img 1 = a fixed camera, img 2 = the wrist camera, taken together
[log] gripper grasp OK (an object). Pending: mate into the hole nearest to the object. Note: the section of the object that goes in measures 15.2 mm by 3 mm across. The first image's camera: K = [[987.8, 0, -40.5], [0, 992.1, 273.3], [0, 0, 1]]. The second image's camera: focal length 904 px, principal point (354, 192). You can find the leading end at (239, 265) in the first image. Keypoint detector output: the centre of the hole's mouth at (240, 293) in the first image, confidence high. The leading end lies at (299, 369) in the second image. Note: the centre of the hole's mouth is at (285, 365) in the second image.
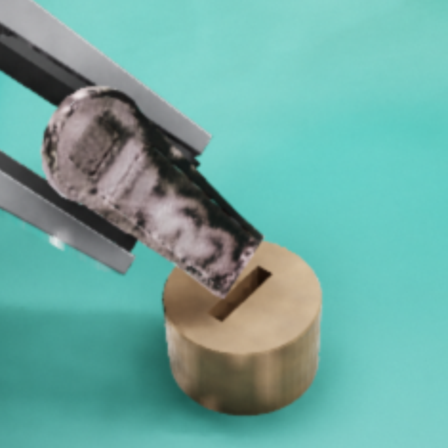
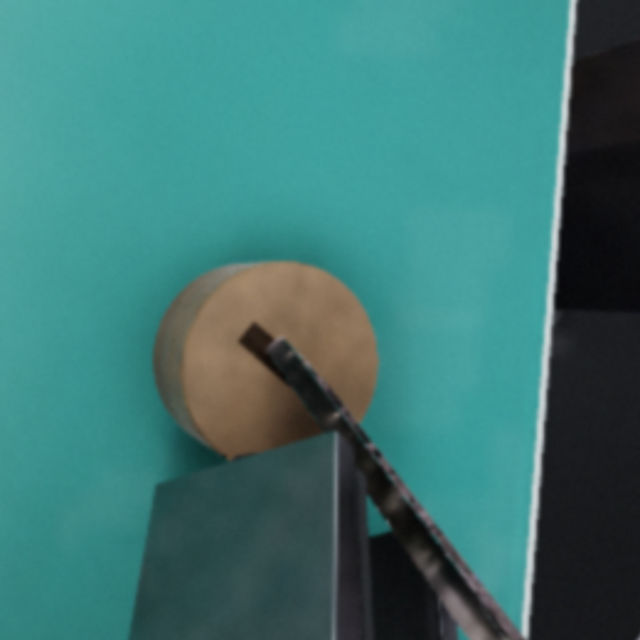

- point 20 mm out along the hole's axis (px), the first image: (237, 222)
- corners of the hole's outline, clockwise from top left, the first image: (206, 313), (257, 265), (273, 273), (222, 322)
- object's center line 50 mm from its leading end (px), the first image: (79, 133)
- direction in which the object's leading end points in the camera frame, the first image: [0.70, 0.43, 0.57]
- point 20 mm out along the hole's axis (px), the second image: (336, 379)
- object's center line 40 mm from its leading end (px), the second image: (462, 589)
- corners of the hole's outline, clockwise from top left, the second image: (254, 321), (330, 389), (315, 409), (237, 341)
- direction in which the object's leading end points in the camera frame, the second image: [-0.48, -0.43, 0.77]
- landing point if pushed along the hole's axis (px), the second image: (281, 365)
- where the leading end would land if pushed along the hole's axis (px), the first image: (240, 291)
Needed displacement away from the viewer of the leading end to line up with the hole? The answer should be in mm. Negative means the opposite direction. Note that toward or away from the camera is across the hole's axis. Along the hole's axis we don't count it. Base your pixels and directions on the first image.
-0.5
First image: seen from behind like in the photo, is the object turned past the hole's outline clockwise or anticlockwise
clockwise
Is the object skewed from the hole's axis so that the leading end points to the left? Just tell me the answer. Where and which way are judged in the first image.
no
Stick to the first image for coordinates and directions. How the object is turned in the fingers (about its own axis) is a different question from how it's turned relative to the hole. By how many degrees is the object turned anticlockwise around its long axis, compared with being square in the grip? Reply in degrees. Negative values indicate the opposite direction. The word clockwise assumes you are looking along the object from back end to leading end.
-1
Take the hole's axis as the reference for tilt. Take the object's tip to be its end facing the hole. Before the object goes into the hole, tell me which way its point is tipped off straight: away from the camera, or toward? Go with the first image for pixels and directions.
Away
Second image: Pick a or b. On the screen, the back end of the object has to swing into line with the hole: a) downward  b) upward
b
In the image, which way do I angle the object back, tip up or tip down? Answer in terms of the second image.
Tip down
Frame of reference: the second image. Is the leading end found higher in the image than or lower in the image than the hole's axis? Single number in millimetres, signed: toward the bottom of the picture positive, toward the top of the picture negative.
0.0
